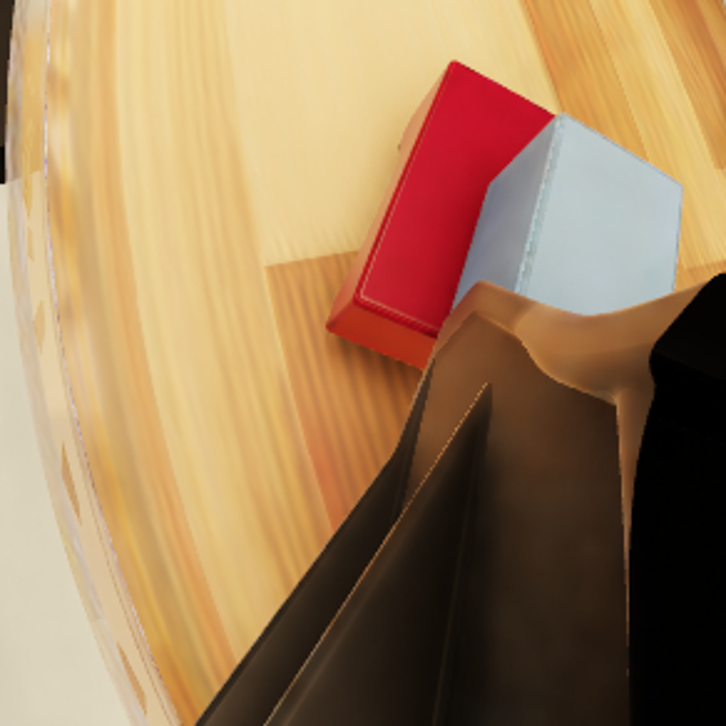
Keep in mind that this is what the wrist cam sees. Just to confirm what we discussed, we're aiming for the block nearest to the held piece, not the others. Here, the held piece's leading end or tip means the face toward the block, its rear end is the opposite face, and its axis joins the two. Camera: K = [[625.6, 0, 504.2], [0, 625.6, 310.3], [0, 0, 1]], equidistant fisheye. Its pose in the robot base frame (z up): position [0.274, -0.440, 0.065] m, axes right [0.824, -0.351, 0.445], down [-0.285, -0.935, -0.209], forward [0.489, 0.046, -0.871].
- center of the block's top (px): (472,194)
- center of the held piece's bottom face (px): (514,343)
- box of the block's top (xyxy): [350, 54, 566, 361]
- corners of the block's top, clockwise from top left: (452,54), (566,117), (496,361), (350,300)
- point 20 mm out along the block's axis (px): (518,152)
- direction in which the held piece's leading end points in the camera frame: [-0.47, 0.30, 0.83]
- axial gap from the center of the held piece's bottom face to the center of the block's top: 4 mm
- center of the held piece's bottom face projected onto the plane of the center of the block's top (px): (503,347)
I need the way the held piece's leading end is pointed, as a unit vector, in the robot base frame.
[-0.06, -0.08, -1.00]
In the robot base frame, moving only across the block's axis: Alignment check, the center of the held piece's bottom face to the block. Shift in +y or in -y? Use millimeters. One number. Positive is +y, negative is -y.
31
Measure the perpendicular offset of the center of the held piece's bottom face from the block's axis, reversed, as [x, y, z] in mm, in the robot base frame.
[5.4, 30.5, 0.0]
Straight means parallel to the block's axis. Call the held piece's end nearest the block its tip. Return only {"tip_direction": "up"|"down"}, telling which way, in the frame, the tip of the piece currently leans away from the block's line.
{"tip_direction": "down"}
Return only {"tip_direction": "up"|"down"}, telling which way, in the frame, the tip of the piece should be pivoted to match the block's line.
{"tip_direction": "up"}
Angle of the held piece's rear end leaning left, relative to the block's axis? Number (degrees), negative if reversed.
-1
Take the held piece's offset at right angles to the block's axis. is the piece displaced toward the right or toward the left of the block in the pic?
toward the right
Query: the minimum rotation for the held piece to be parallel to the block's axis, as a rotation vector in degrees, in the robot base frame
[4, -3, 0]
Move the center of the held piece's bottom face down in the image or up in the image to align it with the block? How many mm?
30 mm up
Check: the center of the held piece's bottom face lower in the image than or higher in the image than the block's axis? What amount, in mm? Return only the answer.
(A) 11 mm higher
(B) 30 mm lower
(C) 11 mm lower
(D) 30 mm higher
B
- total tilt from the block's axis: 5°
